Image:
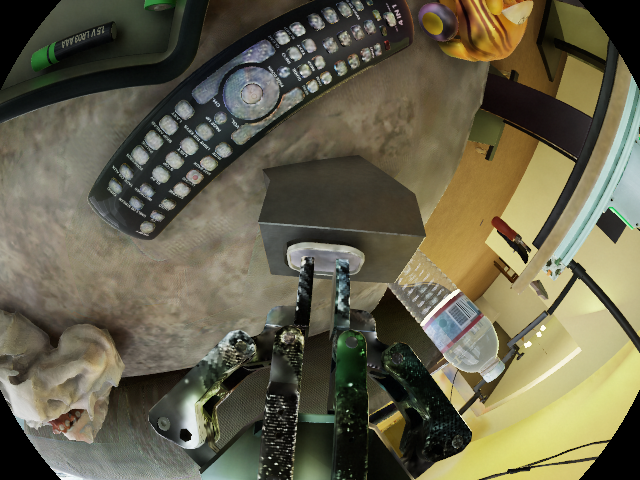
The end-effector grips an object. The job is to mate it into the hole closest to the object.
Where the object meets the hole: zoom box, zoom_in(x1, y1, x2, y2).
zoom_in(250, 160, 410, 320)
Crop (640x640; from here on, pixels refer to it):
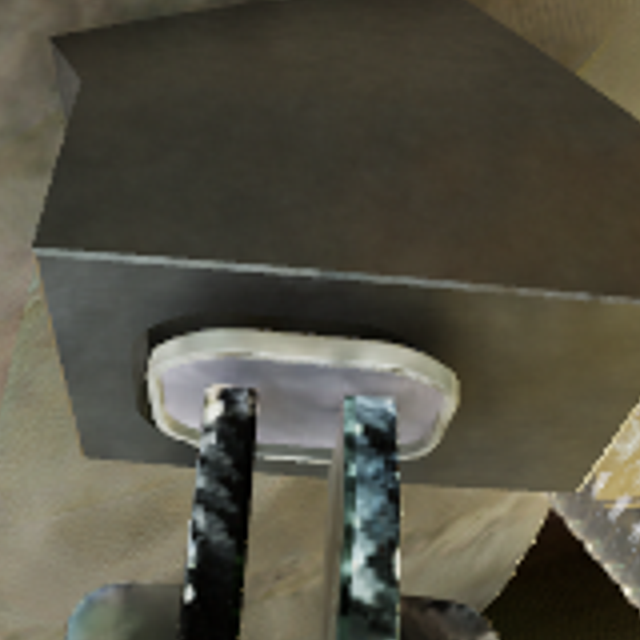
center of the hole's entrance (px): [280, 393]
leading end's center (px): [301, 392]
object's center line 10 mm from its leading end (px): [295, 462]
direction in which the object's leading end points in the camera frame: [0.08, -0.88, 0.47]
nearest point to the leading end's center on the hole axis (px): [278, 413]
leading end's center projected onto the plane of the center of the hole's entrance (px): [302, 372]

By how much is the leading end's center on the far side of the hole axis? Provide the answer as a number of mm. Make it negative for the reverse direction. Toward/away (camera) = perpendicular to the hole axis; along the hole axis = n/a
-6

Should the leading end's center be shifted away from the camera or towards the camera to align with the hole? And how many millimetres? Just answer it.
6 mm away

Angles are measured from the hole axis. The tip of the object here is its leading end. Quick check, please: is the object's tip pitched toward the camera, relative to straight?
Yes

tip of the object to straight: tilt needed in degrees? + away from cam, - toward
+8°
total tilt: 8 degrees
